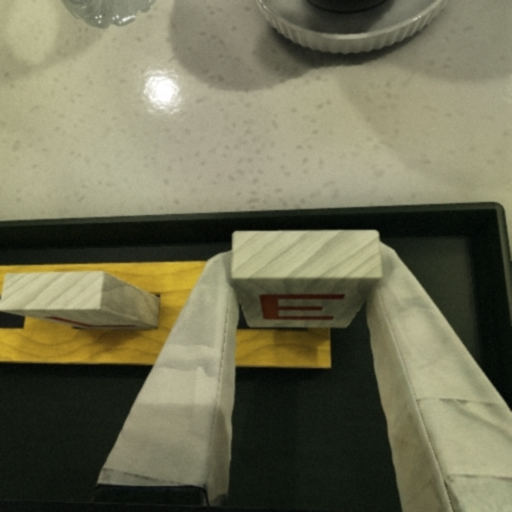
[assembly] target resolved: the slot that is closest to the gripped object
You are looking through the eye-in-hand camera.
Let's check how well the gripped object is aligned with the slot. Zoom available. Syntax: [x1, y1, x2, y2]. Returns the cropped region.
[180, 140, 460, 420]
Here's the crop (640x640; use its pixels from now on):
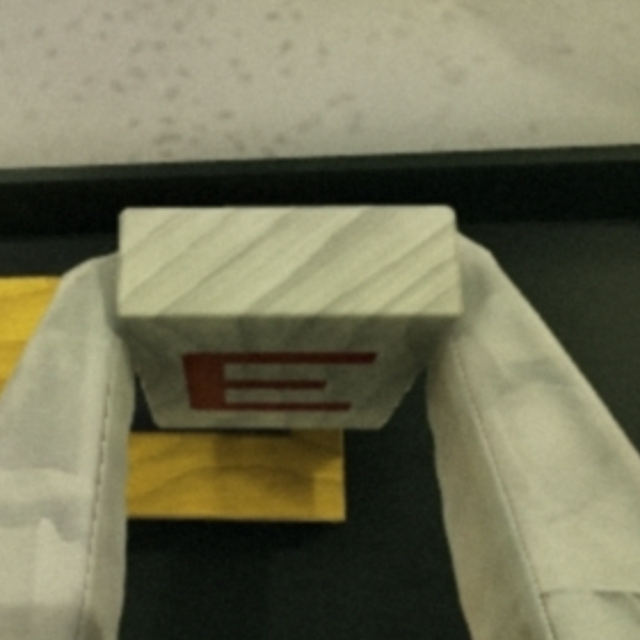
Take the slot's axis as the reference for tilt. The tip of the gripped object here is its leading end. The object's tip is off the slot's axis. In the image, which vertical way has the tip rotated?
Down
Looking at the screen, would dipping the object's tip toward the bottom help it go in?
No
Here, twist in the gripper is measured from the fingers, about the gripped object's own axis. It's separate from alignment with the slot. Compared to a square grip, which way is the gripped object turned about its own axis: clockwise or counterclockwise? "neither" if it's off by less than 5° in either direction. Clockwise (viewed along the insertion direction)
neither
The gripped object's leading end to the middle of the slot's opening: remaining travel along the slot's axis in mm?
Unclear when looking along the axis: roughly 1 to 19 mm. A look from the side would help.
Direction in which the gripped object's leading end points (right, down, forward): [0.05, 0.35, 0.94]
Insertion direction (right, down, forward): [0.17, 0.27, 0.95]
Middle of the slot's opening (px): x=181, y=390
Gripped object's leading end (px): x=268, y=389
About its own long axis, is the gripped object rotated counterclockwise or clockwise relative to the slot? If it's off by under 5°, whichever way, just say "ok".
ok
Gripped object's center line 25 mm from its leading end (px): x=274, y=344
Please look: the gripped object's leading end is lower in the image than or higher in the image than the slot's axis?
Lower
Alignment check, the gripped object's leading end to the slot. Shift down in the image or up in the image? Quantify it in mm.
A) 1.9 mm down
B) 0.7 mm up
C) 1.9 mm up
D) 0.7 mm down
C
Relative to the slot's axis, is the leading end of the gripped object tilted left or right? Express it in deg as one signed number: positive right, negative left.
-6.5
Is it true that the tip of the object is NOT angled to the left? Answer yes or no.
no
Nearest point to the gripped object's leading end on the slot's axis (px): x=169, y=379
